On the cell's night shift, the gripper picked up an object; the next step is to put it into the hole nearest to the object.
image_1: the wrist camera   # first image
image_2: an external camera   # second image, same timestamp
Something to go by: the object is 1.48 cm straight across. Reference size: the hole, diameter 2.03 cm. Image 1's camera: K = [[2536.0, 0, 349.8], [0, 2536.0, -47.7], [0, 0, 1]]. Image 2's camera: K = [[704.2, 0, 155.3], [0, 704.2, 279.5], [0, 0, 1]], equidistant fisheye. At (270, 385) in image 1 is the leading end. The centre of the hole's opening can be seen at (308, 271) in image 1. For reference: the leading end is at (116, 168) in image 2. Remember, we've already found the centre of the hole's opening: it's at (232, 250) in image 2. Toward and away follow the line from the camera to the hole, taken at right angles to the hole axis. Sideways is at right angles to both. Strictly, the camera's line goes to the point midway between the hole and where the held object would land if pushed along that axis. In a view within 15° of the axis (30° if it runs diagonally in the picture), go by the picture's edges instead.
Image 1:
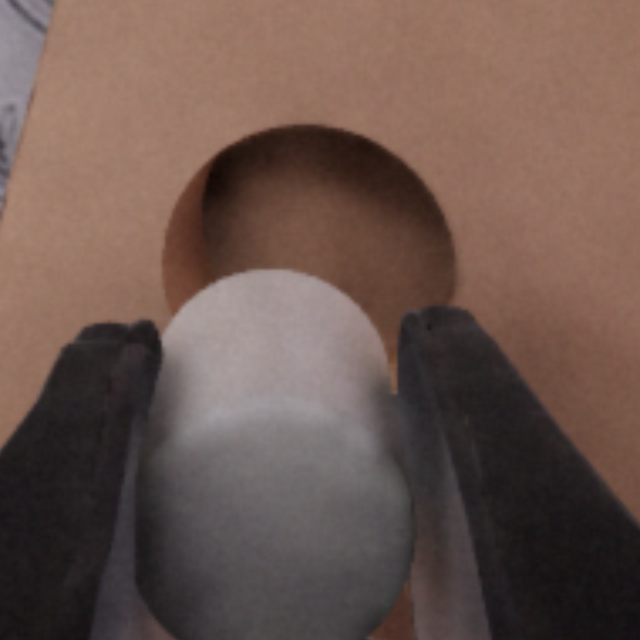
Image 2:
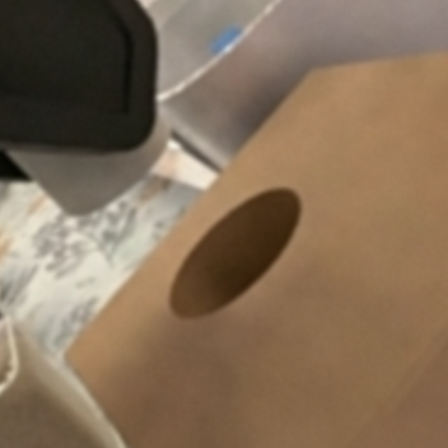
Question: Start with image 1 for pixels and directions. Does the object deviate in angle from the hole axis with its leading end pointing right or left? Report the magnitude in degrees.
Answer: 7.4° left

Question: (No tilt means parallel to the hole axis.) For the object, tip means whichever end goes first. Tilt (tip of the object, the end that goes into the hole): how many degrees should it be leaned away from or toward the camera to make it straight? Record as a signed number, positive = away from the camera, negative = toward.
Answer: -5.5°

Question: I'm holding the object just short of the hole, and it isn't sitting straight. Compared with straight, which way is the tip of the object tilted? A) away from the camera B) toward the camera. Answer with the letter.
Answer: A

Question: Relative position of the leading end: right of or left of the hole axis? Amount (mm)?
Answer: 2 mm right

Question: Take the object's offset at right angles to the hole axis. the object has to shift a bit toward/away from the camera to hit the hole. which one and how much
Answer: toward, 3 mm

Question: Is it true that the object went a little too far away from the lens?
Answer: Yes
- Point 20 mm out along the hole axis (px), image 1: (261, 352)
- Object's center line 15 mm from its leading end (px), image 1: (270, 458)
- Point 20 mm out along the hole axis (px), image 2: (113, 132)
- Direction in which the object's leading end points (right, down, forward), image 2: [0.59, 0.65, 0.49]
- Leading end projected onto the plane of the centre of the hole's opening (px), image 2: (220, 270)
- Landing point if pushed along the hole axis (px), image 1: (310, 313)

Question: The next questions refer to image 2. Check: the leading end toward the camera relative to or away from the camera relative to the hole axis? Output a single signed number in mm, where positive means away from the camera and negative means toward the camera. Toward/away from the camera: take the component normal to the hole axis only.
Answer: -1

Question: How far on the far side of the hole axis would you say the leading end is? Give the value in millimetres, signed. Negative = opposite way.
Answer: -1

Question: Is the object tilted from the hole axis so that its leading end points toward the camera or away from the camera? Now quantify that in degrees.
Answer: 7.7° away

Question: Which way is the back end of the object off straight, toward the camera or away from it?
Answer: Toward the camera, by 7.7°.
